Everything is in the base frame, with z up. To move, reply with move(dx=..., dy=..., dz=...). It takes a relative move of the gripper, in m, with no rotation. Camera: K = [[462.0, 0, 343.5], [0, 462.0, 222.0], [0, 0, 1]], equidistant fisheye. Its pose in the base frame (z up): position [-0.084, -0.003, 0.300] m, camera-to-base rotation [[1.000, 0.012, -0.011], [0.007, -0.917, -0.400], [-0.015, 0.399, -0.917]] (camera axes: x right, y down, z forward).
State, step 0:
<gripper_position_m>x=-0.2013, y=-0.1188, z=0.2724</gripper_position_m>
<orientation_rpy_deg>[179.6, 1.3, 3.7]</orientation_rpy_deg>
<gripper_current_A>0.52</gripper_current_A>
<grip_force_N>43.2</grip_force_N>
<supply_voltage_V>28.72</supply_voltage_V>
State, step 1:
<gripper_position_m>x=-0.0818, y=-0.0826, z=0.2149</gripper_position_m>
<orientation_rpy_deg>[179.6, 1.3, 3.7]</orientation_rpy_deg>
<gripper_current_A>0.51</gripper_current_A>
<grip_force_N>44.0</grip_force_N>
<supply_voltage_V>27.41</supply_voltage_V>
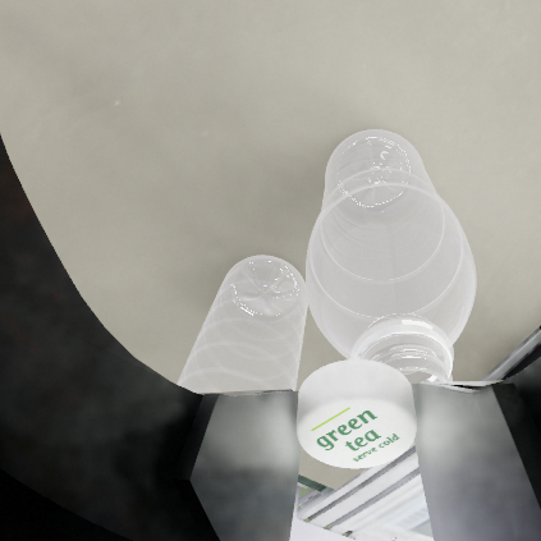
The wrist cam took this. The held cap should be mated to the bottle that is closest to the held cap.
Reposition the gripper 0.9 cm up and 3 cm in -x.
move(dx=-0.0300, dy=0.0000, dz=0.0090)

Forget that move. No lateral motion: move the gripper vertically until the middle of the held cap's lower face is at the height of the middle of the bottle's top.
move(dx=0.0000, dy=0.0000, dz=-0.0051)

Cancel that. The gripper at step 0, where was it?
x=-0.2013, y=-0.1188, z=0.2724
